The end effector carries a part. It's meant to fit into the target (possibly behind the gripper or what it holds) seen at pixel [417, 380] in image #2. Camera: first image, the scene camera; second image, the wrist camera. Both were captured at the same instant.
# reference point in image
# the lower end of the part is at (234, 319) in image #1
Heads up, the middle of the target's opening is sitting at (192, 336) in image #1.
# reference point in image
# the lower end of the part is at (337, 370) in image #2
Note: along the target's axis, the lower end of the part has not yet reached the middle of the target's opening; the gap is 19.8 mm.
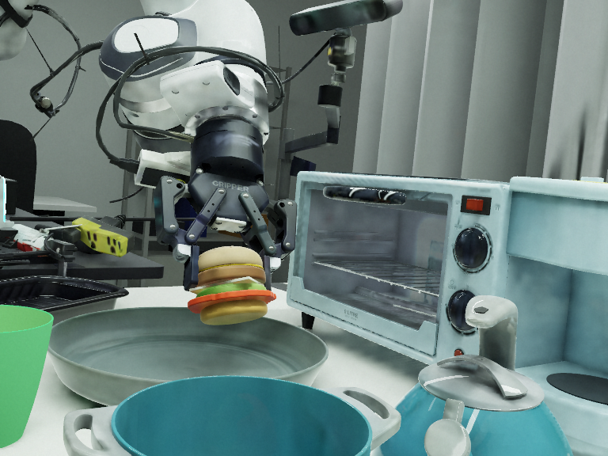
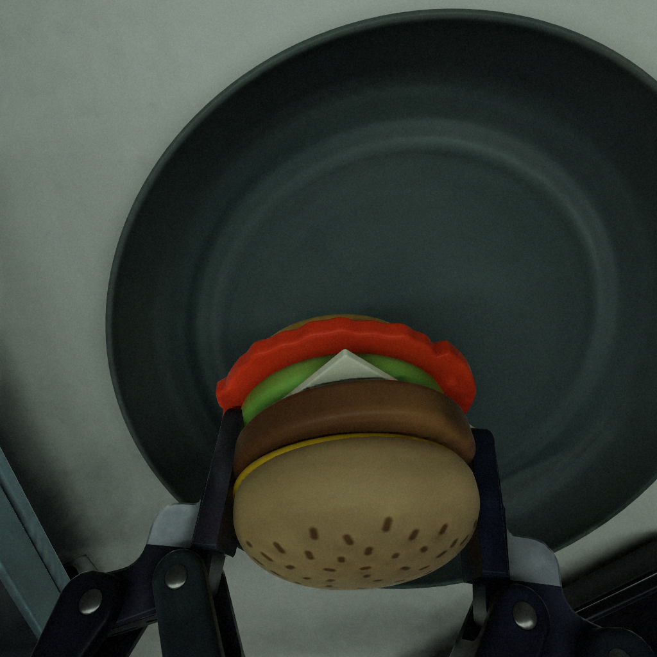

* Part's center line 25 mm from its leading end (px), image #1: (231, 292)
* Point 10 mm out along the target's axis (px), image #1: (193, 326)
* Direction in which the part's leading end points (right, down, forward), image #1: [0.14, 0.95, -0.29]
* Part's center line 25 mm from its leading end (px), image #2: (342, 434)
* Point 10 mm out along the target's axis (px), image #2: (422, 393)
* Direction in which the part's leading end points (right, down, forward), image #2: [-0.05, -0.74, 0.67]
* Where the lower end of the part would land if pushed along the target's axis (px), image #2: (336, 345)
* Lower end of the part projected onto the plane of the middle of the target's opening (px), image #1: (232, 340)
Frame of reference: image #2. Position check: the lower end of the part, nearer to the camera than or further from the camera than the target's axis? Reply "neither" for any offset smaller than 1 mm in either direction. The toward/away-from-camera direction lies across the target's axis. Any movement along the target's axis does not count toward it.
Nearer
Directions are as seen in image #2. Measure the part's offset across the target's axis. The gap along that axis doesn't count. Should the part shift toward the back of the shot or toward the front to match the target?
Toward the back
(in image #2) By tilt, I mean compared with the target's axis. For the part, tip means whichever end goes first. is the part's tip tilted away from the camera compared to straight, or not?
no
